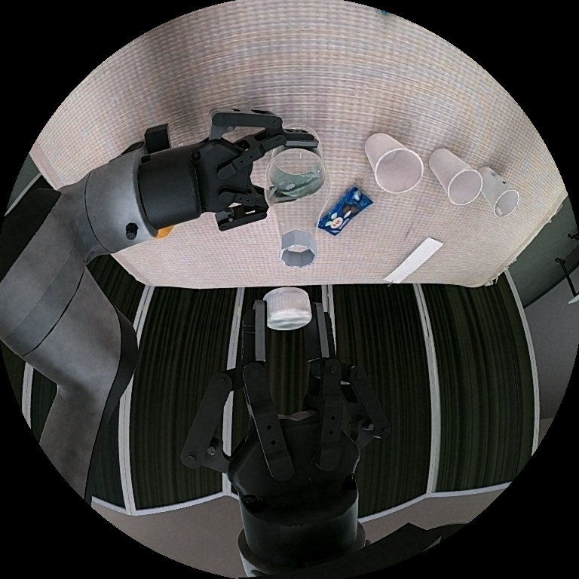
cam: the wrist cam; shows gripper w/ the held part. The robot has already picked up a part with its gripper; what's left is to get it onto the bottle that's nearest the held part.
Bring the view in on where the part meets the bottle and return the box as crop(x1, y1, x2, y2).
crop(230, 230, 350, 350)
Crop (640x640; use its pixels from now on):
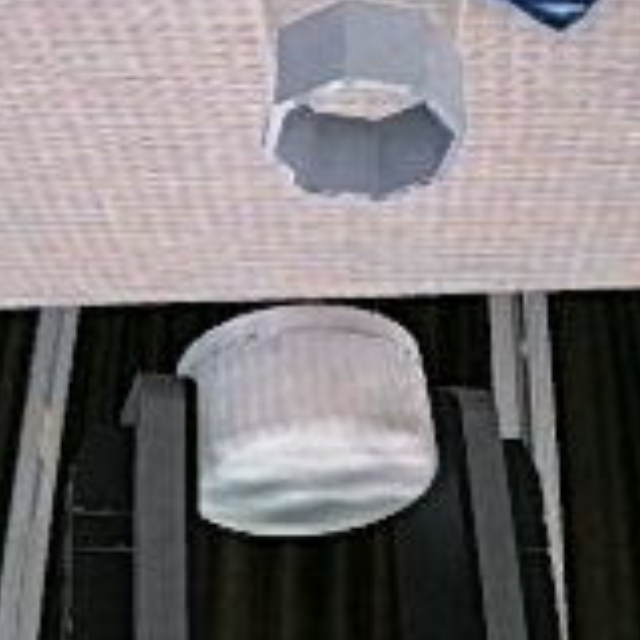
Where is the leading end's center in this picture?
(298, 371)
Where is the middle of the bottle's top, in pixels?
(363, 144)
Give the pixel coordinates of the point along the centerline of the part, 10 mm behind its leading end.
(305, 440)
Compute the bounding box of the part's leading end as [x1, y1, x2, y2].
[176, 303, 418, 427]
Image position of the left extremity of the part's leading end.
(177, 381)
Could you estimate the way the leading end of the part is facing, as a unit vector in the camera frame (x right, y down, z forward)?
[-0.10, -0.83, 0.54]
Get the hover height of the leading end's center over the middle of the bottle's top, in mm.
23.6
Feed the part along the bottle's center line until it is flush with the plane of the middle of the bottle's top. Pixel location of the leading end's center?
(303, 218)
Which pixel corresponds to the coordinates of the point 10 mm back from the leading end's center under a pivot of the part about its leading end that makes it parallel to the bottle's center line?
(295, 443)
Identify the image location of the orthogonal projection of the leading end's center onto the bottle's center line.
(363, 307)
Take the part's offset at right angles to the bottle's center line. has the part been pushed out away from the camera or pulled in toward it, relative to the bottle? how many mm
pushed out away from the camera, 17.3 mm
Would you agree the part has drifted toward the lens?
No
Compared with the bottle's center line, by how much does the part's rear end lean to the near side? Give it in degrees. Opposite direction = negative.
5
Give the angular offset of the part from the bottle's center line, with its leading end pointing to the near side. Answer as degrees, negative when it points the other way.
-5
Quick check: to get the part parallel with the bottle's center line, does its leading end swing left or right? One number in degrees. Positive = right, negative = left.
7
